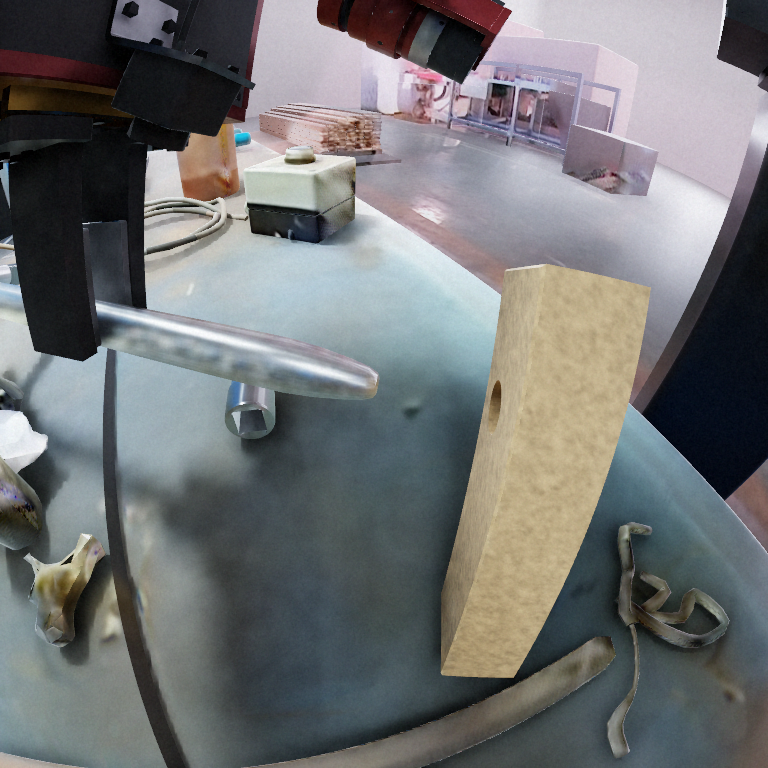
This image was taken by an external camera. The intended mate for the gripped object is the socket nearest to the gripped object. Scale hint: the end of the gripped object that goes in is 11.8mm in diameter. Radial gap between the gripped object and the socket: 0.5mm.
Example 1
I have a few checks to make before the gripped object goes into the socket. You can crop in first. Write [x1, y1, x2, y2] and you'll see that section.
[180, 210, 520, 550]
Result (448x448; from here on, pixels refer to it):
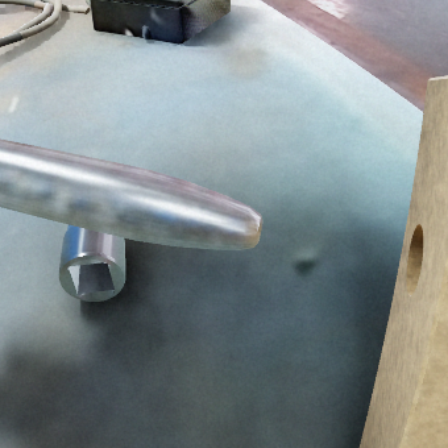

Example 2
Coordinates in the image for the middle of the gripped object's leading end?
(260, 231)

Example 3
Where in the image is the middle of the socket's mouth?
(414, 260)

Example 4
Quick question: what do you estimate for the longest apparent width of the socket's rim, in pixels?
72 px

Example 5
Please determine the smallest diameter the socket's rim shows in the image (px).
14 px

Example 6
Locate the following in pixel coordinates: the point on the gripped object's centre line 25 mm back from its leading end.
(138, 204)

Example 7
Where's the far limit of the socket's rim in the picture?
(407, 258)

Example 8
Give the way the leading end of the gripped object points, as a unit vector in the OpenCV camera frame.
[0.97, 0.22, -0.04]

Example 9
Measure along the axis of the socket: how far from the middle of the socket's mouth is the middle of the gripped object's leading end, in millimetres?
29 mm

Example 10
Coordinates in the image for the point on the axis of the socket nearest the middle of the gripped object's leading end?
(255, 239)

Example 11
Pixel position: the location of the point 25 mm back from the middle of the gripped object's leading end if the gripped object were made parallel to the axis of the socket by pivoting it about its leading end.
(138, 215)

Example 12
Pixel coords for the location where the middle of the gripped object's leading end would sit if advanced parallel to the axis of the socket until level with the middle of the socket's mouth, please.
(407, 250)

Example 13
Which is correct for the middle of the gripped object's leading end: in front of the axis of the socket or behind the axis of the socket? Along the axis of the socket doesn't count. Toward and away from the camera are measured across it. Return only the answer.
behind

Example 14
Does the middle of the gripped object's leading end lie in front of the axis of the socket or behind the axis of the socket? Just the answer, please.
behind

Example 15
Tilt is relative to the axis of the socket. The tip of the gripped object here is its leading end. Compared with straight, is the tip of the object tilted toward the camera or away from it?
The tip is tilted 2° away from the camera.

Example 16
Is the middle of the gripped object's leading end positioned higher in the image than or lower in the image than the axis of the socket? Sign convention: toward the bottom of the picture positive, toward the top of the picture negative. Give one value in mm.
-2

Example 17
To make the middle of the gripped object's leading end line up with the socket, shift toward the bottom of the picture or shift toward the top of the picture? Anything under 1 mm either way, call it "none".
down

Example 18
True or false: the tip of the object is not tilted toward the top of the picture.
True

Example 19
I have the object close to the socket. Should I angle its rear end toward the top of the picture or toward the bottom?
Bottom
